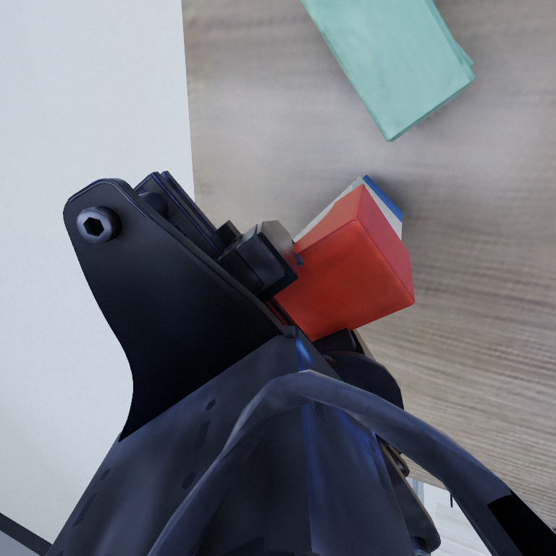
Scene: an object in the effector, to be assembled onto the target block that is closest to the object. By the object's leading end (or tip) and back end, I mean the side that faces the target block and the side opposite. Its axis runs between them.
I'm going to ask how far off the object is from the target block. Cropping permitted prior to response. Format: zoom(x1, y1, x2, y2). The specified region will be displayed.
zoom(150, 60, 460, 370)
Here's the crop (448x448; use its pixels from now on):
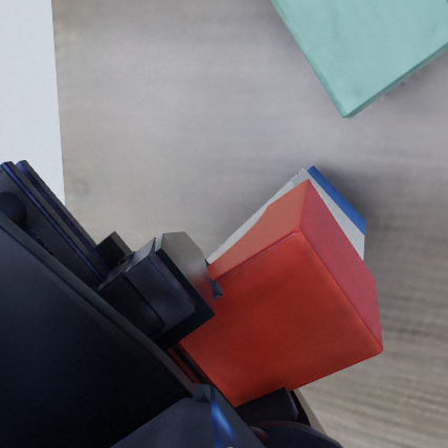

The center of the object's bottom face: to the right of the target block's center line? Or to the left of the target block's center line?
Right

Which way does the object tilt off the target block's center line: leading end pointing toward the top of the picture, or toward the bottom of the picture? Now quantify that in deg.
9 degrees up

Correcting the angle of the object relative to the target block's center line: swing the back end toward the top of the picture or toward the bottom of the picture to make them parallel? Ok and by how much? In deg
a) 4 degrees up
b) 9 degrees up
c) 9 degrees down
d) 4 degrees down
b

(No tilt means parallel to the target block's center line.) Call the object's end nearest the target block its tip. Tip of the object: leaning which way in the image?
Left

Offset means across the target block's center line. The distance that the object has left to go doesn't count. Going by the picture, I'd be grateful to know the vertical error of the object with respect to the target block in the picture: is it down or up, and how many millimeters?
Up, 6 mm

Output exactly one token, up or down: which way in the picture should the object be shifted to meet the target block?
down

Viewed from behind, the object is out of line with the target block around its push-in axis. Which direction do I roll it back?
Counterclockwise

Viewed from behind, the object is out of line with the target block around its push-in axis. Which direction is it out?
Clockwise

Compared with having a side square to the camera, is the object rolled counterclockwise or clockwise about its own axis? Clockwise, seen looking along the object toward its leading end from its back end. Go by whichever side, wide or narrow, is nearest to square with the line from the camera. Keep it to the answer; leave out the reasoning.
Clockwise

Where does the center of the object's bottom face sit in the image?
[238, 292]

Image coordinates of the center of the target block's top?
[245, 289]

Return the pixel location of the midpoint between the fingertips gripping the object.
[196, 327]

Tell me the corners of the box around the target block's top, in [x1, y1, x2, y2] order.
[148, 178, 366, 378]

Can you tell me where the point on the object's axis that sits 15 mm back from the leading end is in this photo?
[226, 323]

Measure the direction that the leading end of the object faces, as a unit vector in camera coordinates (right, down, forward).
[0.27, -0.52, 0.81]

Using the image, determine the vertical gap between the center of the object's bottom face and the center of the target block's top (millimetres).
18

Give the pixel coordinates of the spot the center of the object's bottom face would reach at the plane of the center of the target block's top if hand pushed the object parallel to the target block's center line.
[254, 271]

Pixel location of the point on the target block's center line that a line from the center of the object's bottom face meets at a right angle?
[228, 312]
